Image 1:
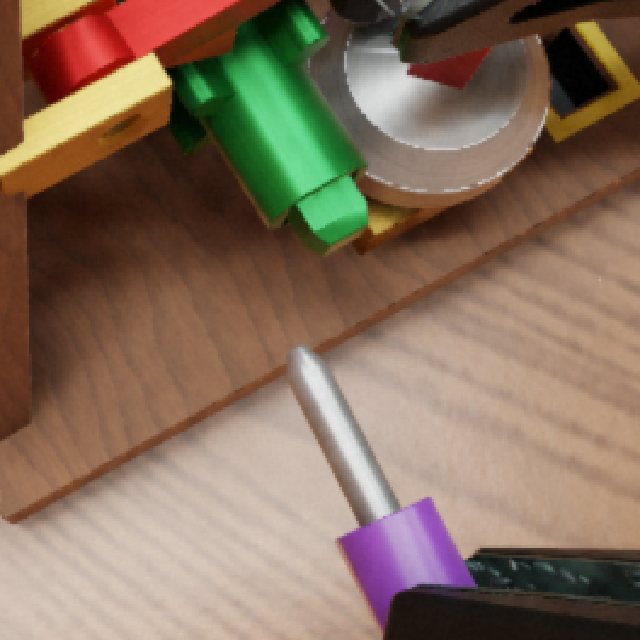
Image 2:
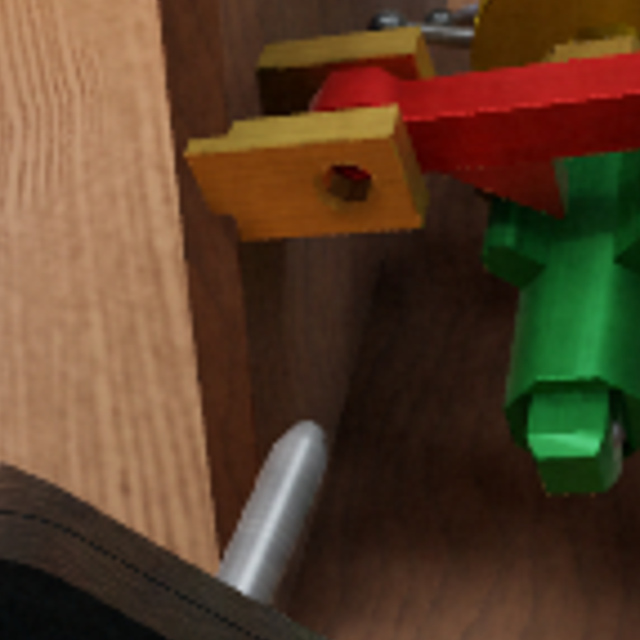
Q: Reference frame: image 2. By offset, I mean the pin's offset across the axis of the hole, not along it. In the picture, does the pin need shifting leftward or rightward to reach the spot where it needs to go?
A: It needs shifting leftward.
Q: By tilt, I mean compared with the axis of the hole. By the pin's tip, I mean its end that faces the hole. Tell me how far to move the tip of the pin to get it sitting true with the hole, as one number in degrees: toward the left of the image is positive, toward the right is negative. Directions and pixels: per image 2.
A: 6°
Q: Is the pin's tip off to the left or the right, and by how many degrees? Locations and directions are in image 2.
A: The right, 6°
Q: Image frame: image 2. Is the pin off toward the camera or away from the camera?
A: toward the camera
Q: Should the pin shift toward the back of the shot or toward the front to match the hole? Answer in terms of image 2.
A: Toward the back
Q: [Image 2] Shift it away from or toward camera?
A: Away
